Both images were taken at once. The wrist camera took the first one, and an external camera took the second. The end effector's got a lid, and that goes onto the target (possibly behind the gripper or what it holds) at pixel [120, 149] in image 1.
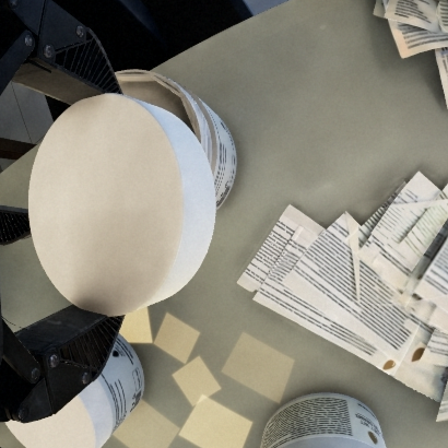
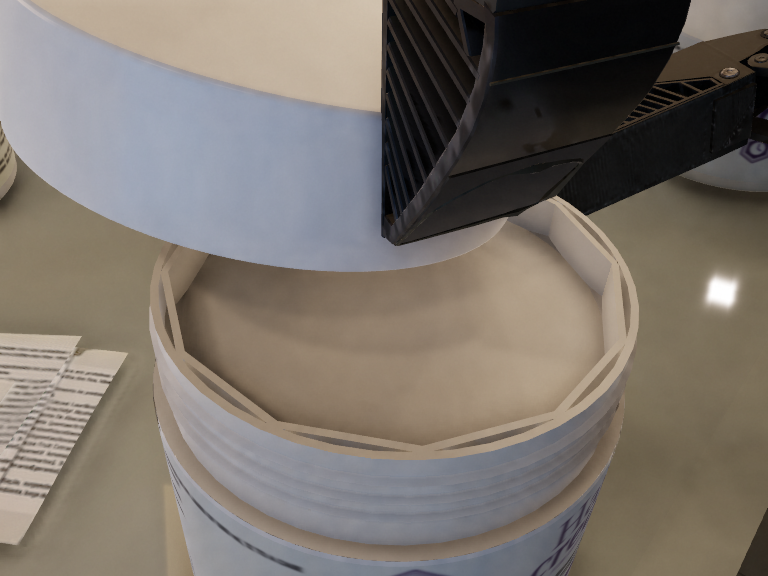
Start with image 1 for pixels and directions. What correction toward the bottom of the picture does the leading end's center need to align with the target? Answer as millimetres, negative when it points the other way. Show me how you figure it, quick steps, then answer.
Leading end at x=126, y=204, target at x=120, y=149
Gap along the axis ≈ 17.5 mm
Pushed straight on, it lands at x=141, y=203
Its miss has a component of 51.1 px toward the bottom of the picture
Scale that way ≈ 1.82 px/mm
Offset = 51.1 / 1.82 = 28.1 mm
So: -28.1
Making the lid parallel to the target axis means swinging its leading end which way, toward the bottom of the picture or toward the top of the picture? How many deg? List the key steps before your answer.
Leading end at x=126, y=204
20 mm back along its center line: x=99, y=204
If it were straight, that would be at x=106, y=204
The difference has a component of 1.4 px toward the bottom of the picture
At about 2.2 px/mm, that's 1.4 / 2.2 = 0.6 mm
Its tail end leans asin(0.6 / 20) = 2° that way, so its leading end points toward the top of the picture
So: Down, 2°
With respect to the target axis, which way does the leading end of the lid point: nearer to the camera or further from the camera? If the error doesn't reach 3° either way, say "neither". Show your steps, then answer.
If it were straight, the lid would be seen about 28° from end-on
It's seen about 41° from end-on
Its tail end leans 41 - 28 = 13° further from the camera, so its leading end points nearer to the camera
So: Nearer
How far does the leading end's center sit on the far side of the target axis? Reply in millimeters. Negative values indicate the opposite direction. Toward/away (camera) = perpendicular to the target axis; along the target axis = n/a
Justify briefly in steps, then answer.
Image 1: leading end at x=126, y=204, target at x=120, y=149
Image 2: leading end at x=276, y=131, target at x=395, y=266
Let g be the gap along the axis, d the offset away from image 1's camera, and s the offset downward in image 1
s ≈ 28.1 mm
In image 1 it looks -9.6 mm out along the axis: 0.49 g + 0.86 d - 0.12 s = -9.6
In image 2 it looks 26.1 mm out along the axis: 0.79 g + 0.22 d + 0.57 s = 26.1
Solving: g = 17.6 mm, d = -17.3 mm
So: -17.3
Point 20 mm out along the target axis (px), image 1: x=102, y=145
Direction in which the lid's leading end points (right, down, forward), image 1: [0.35, -0.01, 0.94]
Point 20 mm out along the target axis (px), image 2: x=401, y=179
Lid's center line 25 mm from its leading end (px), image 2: x=297, y=8
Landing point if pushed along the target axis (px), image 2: x=280, y=203
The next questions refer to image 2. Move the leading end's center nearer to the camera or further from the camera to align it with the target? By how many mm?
Nearer, 22.6 mm
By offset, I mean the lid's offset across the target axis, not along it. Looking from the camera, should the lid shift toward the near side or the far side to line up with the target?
Near side
